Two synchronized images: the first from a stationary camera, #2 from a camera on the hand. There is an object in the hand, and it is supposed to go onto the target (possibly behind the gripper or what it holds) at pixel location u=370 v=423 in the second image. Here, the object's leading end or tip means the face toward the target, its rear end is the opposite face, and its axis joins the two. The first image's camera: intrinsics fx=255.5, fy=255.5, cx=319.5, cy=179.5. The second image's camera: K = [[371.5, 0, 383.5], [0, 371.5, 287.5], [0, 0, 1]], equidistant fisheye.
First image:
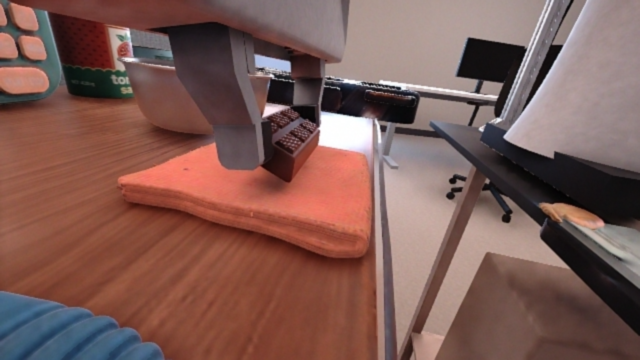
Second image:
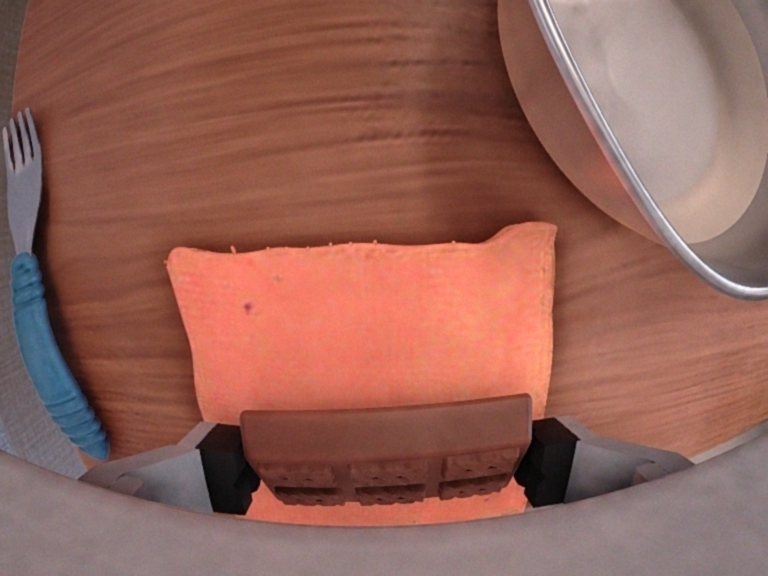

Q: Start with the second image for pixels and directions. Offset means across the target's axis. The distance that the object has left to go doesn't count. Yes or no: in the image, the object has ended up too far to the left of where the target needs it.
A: No
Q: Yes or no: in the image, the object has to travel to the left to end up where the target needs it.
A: Yes
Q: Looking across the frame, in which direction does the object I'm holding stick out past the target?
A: To the right.
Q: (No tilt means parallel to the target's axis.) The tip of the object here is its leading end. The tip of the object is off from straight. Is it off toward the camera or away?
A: toward
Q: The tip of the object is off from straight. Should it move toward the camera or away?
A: away
